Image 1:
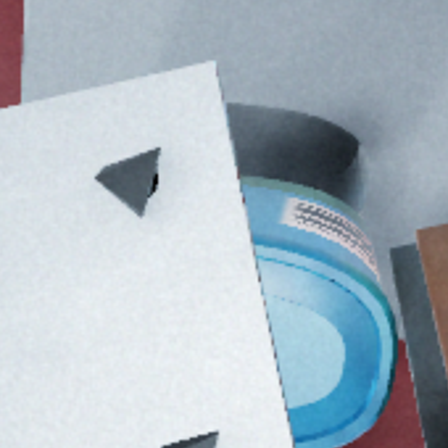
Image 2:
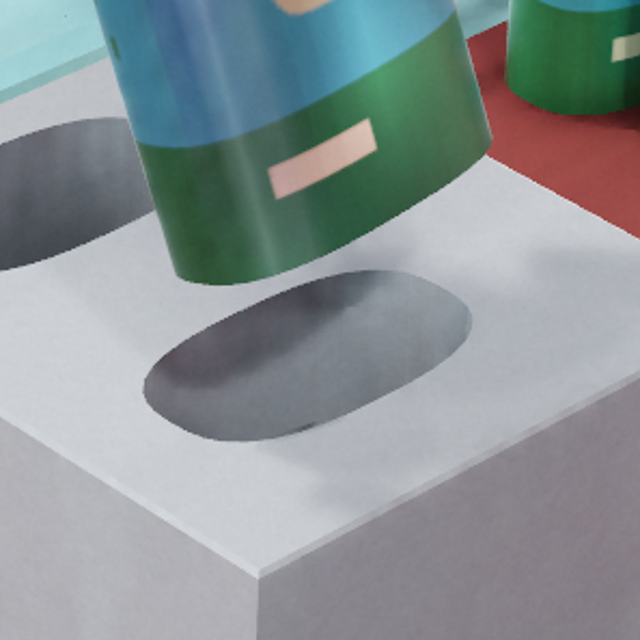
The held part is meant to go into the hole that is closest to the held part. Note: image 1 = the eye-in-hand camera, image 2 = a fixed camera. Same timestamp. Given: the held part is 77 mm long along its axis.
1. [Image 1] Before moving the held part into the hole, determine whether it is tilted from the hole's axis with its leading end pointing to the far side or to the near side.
Far side
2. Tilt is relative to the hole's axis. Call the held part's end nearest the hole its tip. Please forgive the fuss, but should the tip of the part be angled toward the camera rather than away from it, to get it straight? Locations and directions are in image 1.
Yes
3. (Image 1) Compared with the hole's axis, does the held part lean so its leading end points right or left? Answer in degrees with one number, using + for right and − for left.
3
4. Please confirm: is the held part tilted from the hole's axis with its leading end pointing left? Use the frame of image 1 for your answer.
No
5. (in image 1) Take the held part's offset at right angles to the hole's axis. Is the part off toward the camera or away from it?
away
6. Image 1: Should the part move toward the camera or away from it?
toward
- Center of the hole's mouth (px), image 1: (234, 173)
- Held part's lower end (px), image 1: (232, 250)
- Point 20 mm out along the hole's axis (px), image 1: (234, 233)
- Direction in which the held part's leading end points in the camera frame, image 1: [0.06, -0.21, 0.98]
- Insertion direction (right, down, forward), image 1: [0.01, -0.53, 0.85]
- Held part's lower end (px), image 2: (334, 203)
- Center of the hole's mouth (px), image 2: (309, 353)
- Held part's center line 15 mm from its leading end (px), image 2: (296, 70)
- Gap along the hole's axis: 19.7 mm
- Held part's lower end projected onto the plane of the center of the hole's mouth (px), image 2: (328, 364)
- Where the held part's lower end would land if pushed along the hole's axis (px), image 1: (233, 190)
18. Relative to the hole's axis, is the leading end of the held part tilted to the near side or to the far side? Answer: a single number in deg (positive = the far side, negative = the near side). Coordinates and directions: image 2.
-10
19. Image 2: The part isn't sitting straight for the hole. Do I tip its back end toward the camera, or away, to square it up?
Toward
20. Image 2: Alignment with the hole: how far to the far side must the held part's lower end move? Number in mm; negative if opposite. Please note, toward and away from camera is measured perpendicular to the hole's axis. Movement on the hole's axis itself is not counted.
1.9
